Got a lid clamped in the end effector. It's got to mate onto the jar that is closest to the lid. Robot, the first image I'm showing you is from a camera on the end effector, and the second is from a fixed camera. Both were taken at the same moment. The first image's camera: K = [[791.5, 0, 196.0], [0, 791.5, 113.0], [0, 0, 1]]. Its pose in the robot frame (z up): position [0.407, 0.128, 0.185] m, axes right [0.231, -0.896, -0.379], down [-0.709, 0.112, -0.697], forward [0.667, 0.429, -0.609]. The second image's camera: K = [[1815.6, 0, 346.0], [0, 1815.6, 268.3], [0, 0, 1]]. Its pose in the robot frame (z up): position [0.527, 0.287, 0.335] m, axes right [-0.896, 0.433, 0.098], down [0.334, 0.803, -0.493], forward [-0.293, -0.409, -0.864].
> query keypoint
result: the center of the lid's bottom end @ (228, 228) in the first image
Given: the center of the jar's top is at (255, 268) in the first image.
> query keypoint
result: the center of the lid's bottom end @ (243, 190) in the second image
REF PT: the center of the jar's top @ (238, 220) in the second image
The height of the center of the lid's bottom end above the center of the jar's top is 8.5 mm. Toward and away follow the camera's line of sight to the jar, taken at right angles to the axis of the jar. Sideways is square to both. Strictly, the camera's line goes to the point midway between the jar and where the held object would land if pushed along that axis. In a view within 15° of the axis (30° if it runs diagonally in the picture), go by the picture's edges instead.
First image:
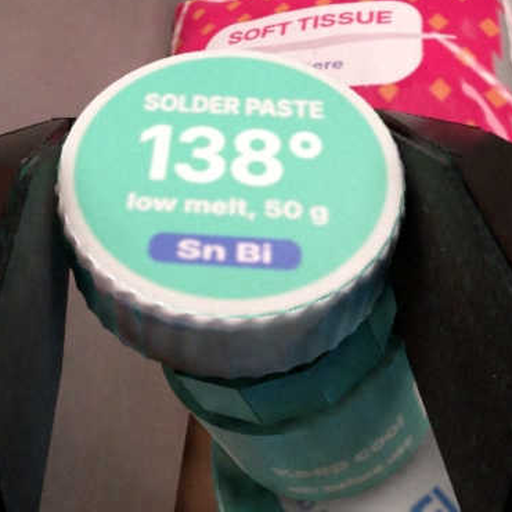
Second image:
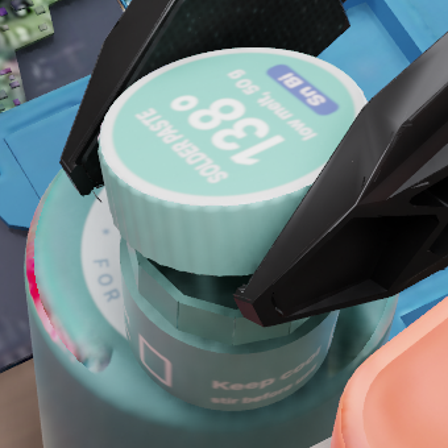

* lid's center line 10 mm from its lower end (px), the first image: (229, 175)
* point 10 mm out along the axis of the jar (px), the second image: (241, 183)
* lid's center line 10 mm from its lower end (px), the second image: (235, 133)
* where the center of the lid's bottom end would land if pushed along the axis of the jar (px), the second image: (240, 221)
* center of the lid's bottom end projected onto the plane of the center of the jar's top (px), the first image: (252, 269)
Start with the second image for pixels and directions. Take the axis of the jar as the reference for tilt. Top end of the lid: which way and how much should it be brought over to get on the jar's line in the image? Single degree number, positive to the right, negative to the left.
10.5°
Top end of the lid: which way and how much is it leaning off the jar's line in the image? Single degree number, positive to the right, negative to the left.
-10.5°
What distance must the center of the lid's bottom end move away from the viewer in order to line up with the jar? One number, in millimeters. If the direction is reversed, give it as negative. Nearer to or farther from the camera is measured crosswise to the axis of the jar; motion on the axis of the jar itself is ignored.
0.2
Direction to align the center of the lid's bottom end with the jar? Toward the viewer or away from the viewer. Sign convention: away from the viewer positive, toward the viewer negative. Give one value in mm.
0.2
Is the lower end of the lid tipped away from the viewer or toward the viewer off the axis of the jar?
toward
